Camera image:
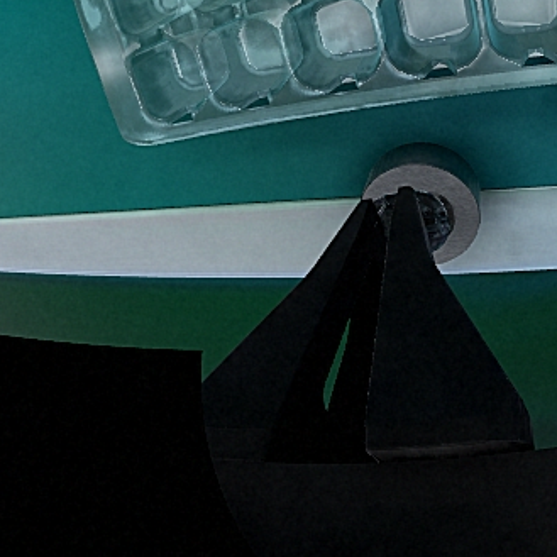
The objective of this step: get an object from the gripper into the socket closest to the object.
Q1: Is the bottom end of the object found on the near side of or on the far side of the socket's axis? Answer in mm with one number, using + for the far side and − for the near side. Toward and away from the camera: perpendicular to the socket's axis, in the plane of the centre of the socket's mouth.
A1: -22.1
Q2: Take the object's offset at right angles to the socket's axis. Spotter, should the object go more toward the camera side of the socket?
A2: No
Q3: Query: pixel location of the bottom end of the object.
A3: (406, 224)
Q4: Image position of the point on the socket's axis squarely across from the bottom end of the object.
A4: (407, 284)
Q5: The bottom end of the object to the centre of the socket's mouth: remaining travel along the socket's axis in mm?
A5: 37.8 mm
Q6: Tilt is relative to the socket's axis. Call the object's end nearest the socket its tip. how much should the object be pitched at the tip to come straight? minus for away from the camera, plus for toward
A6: +7°
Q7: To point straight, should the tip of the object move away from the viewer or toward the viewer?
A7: toward
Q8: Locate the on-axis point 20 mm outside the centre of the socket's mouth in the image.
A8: (413, 250)
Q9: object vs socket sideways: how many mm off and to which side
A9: 3.6 mm, left
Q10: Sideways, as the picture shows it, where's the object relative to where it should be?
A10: Too far left
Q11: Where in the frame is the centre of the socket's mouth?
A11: (418, 218)
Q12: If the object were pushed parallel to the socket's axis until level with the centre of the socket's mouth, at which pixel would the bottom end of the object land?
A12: (418, 164)
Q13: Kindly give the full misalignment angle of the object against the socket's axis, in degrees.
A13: 7
